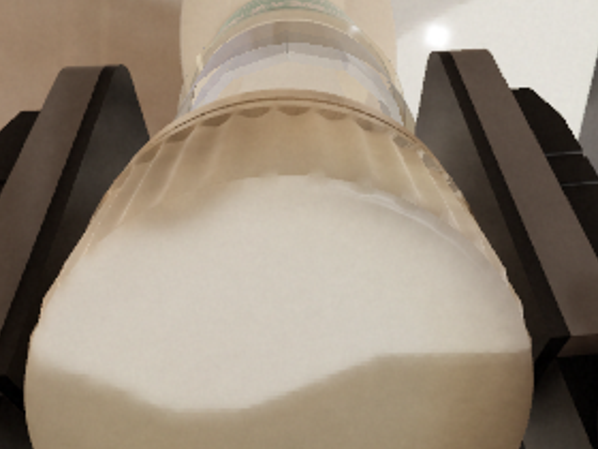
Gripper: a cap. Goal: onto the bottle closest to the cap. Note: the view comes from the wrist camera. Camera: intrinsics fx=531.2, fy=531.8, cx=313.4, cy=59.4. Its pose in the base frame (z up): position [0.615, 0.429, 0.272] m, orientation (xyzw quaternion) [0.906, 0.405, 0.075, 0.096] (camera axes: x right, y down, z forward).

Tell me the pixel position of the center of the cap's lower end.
(286, 264)

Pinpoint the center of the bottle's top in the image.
(296, 166)

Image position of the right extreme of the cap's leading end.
(468, 255)

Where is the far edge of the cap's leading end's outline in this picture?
(292, 416)

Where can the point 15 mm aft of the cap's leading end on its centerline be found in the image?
(286, 371)

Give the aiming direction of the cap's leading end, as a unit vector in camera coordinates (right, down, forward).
[-0.05, -0.22, 0.97]

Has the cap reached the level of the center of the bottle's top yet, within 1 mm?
No

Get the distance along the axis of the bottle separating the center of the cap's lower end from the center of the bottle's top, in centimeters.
2.2 cm

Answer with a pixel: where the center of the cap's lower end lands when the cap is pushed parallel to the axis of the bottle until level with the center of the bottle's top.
(285, 176)

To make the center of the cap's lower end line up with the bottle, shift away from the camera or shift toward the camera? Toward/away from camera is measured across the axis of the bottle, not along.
Toward

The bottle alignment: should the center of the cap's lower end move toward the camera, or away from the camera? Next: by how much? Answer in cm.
Toward, 0.2 cm

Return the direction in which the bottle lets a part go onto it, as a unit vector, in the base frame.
[0.00, 0.00, -1.00]

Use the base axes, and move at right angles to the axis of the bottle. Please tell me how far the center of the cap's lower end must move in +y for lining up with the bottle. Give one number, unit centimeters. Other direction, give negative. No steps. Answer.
+0.2

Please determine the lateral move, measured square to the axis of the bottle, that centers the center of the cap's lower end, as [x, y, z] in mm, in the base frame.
[-0.1, 2.3, 0.0]

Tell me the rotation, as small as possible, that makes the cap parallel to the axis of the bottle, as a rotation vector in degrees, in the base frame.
[0, 1, 0]

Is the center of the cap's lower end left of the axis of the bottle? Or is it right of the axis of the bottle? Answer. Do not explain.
Left

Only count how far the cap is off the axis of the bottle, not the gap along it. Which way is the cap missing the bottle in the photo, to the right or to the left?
It's missing it to the left.
